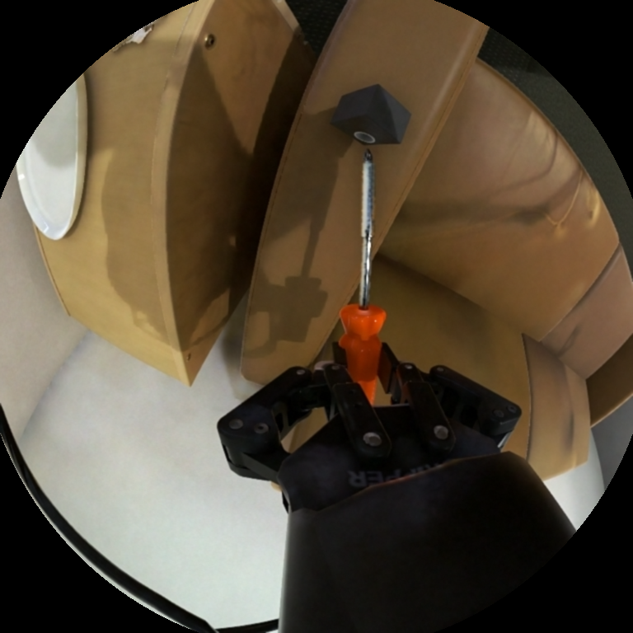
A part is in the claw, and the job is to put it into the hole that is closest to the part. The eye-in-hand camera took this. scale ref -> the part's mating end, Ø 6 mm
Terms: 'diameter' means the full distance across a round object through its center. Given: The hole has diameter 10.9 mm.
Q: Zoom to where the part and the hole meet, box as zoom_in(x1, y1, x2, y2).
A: zoom_in(310, 110, 410, 210)
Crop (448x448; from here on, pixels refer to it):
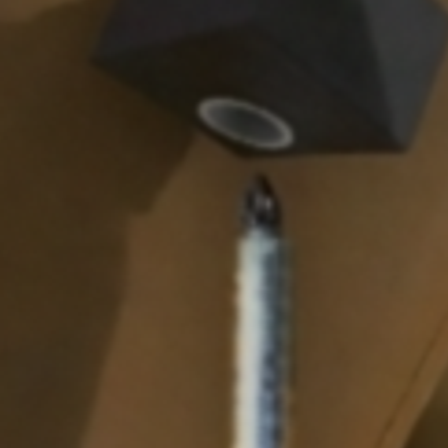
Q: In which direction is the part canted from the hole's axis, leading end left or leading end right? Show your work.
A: Leading end at (260, 174)
30 mm back along its center line: (261, 371)
If it were straight, that would be at (188, 357)
The difference has a component of 73.0 px right
At about 7.43 px/mm, that's 73.0 / 7.43 = 9.8 mm
Its tail end leans asin(9.8 / 30) = 19° that way, so its leading end points left
Final answer: left
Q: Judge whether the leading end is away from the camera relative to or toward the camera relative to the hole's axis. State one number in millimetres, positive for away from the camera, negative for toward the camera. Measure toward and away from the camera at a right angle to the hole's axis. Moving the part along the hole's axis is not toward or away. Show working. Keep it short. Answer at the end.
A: Leading end at (260, 174), hole at (245, 123)
Gap along the axis ≈ 4.1 mm
Pushed straight in, it lands at (269, 150)
Its miss has a component of 17.0 px away from the camera
Scale that way ≈ 2.65 px/mm
Offset = 17.0 / 2.65 = 6.4 mm
Final answer: +6.4
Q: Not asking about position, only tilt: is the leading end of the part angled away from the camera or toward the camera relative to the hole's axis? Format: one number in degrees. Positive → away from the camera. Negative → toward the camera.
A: +2
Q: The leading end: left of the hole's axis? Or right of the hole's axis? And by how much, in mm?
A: right, 4.3 mm
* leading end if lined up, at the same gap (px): (235, 148)
